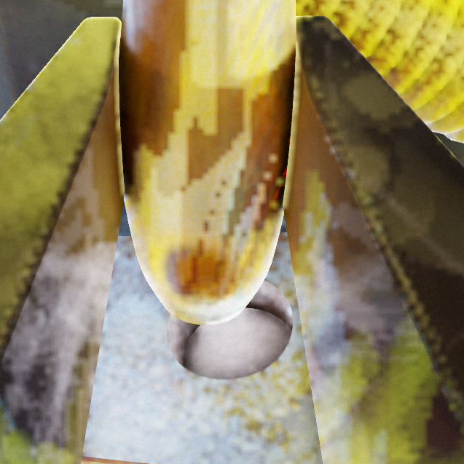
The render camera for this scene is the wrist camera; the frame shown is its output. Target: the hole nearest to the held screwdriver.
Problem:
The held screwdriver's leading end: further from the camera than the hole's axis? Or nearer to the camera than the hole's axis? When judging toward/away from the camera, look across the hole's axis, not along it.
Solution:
nearer

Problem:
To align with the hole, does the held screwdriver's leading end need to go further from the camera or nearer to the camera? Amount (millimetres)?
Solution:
4.7 mm further

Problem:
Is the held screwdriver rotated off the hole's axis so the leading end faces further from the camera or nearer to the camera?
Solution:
nearer

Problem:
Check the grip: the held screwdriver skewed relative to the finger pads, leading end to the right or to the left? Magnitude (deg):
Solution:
2 deg right

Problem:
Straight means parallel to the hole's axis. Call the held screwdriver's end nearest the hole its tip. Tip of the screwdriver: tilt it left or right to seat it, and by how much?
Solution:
Right by 15°
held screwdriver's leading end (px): (206, 301)
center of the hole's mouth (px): (228, 323)
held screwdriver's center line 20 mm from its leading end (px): (206, 193)
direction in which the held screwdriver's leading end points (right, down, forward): [0.05, 0.78, 0.62]
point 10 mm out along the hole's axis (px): (217, 294)
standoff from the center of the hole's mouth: 16.1 mm
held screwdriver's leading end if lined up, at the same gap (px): (210, 273)
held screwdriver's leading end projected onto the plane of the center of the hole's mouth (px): (226, 349)
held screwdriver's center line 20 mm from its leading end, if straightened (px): (174, 218)
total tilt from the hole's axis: 17 deg
